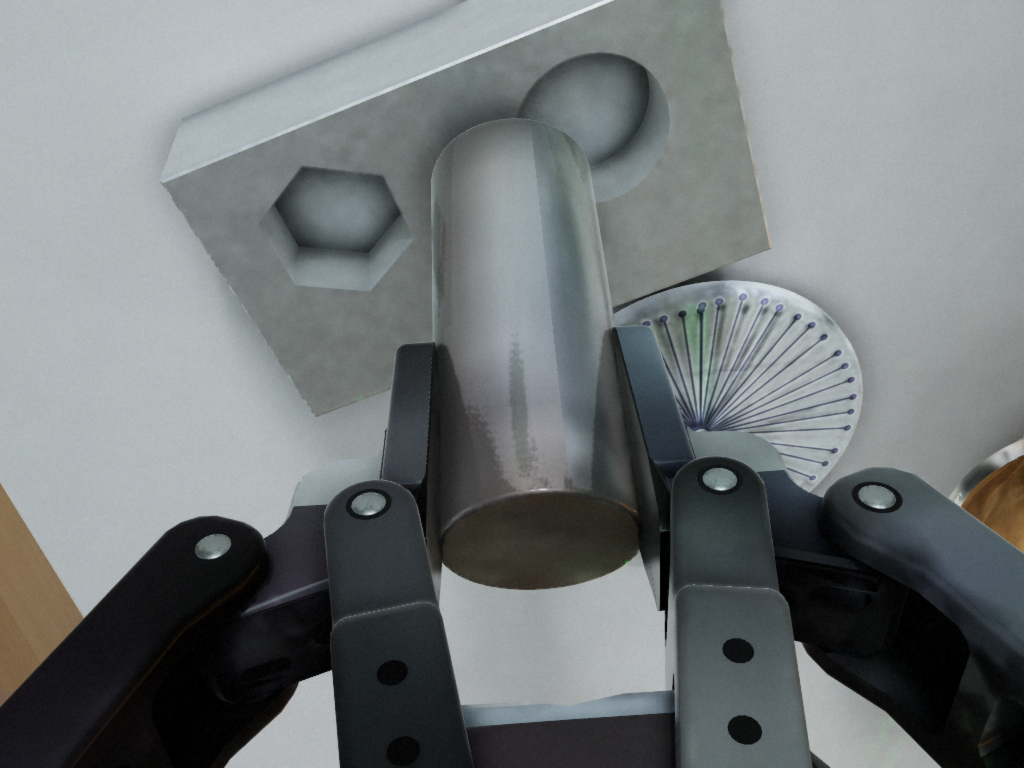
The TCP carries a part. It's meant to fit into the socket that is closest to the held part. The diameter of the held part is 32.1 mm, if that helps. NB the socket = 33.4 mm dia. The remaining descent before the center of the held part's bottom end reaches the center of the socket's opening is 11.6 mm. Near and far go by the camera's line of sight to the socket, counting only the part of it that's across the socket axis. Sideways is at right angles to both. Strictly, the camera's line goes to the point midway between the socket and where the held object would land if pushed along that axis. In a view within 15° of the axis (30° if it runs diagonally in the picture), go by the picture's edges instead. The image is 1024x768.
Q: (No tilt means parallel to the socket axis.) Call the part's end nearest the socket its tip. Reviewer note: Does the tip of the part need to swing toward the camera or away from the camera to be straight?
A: The tip needs to swing 13° away from the camera.
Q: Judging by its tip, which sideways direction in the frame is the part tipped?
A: Right
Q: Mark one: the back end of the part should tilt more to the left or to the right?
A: right
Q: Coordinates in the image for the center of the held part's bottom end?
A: (511, 181)
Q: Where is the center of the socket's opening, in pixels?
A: (592, 132)
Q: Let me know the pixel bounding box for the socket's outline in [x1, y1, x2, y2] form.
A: [514, 52, 669, 203]
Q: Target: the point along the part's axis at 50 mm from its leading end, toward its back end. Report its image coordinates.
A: (528, 379)
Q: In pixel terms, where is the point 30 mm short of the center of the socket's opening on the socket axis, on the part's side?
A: (624, 196)
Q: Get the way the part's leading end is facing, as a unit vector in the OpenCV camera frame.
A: [-0.06, -0.80, 0.59]
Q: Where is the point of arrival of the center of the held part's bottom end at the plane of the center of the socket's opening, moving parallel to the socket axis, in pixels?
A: (503, 157)
